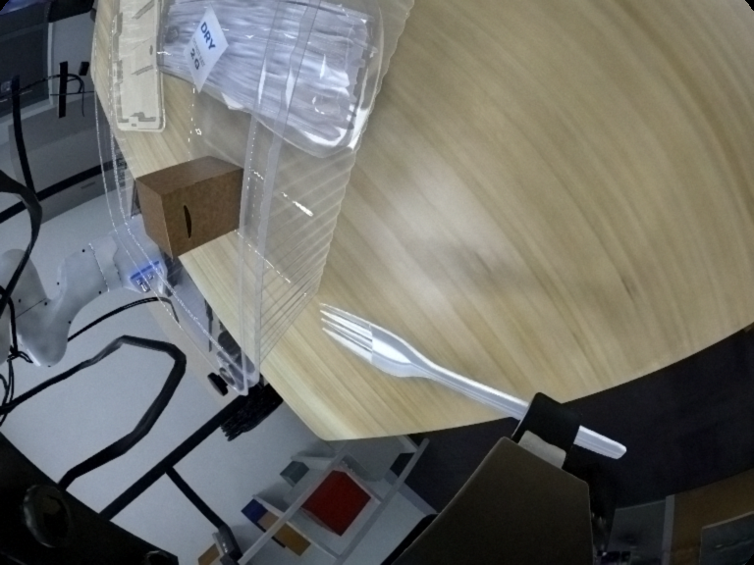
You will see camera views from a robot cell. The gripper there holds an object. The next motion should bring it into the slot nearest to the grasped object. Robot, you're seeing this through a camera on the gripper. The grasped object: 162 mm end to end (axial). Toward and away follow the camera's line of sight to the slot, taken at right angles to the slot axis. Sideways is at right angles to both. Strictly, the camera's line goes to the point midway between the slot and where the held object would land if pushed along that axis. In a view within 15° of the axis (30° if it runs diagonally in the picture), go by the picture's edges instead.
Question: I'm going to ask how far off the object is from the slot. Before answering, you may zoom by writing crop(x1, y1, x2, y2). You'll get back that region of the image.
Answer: crop(120, 90, 500, 470)
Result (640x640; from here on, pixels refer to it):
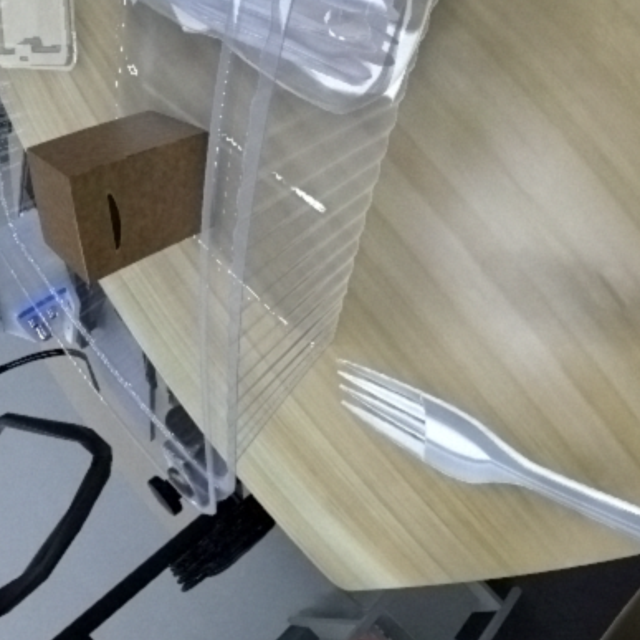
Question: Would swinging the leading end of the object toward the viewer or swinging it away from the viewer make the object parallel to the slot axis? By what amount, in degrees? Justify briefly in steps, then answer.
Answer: If it were straight, the object would be seen about 63° from end-on
It's seen about 52° from end-on
Its rear end leans 63 - 52 = 11° toward the viewer, so its leading end points away from the viewer
Answer: 11° toward
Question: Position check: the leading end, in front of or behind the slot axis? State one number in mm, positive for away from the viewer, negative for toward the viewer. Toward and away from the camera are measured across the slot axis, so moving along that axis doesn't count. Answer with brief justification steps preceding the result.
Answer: Leading end at [338, 379], slot at [116, 221]
Gap along the axis ≈ 126.1 mm
Pushed straight in, it lands at [135, 243]
Its miss has a component of 28.4 px away from the viewer
Scale that way ≈ 1.74 px/mm
Offset = 28.4 / 1.74 = 16.3 mm
Answer: 16.3
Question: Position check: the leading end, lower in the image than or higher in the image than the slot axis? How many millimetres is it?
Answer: 2.9 mm lower
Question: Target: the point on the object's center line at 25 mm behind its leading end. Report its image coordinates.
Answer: [397, 410]
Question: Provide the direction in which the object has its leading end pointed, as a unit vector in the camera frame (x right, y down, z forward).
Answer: [-0.79, -0.31, 0.52]
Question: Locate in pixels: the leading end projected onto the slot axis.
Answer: [322, 358]
